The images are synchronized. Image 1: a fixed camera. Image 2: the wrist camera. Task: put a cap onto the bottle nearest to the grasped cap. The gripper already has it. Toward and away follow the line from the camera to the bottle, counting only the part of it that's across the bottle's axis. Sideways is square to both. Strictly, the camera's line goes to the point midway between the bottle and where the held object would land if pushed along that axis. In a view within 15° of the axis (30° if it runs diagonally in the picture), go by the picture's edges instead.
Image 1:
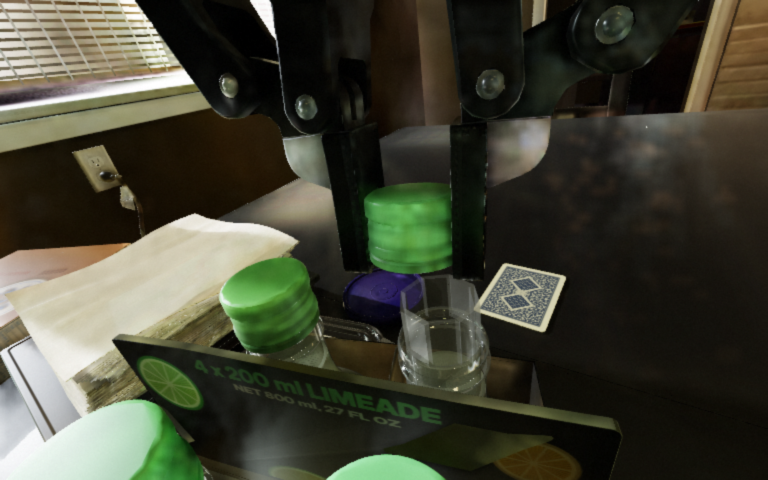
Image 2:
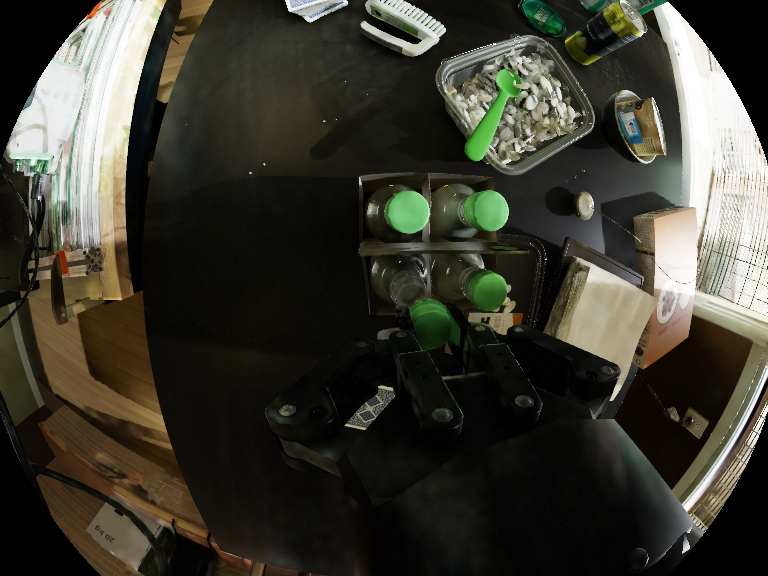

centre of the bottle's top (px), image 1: (437, 297)
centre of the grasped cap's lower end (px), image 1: (415, 254)
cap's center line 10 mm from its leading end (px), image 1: (413, 219)
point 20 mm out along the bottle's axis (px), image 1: (431, 225)
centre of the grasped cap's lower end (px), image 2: (425, 316)
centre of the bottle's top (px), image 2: (412, 297)
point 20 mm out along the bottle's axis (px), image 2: (417, 307)
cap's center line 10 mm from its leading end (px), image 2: (429, 325)
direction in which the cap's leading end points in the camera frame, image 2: [-0.05, -0.39, 0.92]
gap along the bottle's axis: 6 mm
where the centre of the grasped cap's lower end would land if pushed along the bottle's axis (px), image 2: (424, 313)
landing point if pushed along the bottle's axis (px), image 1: (417, 270)

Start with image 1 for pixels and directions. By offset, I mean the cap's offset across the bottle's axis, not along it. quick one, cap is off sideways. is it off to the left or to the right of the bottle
to the left

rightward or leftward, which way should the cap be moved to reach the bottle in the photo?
rightward

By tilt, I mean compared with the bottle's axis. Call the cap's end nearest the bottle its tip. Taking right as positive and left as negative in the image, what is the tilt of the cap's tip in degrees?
-2.8°

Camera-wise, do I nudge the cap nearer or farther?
nearer

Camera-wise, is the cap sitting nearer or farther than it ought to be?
farther

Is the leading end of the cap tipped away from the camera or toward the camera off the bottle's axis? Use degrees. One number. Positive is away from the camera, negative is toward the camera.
-8.6

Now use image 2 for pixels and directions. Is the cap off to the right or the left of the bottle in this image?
The right

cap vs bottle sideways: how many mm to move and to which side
1 mm, left

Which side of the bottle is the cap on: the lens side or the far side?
the far side

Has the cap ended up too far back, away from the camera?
Yes
